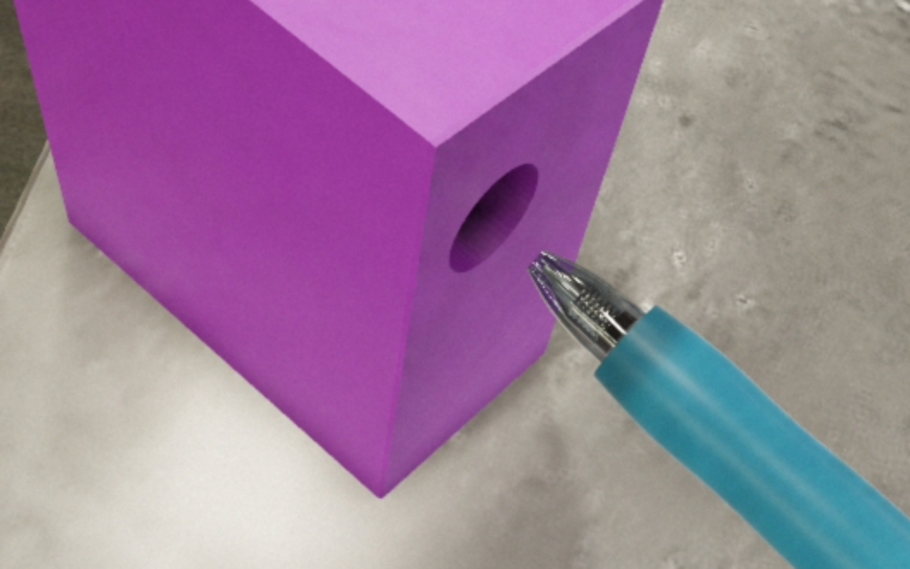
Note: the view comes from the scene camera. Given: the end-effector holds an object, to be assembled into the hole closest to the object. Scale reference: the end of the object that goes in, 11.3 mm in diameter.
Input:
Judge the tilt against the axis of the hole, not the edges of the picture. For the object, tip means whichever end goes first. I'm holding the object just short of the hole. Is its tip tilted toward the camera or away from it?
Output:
Toward the camera.

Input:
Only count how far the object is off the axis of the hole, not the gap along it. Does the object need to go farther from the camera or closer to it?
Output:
Closer to the camera, by 1.5 mm.

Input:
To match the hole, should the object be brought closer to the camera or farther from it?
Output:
Closer

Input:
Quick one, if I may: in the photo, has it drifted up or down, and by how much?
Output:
Down, 0.6 mm

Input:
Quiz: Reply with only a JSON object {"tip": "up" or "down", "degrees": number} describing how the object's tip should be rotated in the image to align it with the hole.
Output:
{"tip": "down", "degrees": 3}

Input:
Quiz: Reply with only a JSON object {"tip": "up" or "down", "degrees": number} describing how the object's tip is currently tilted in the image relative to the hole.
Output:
{"tip": "up", "degrees": 3}
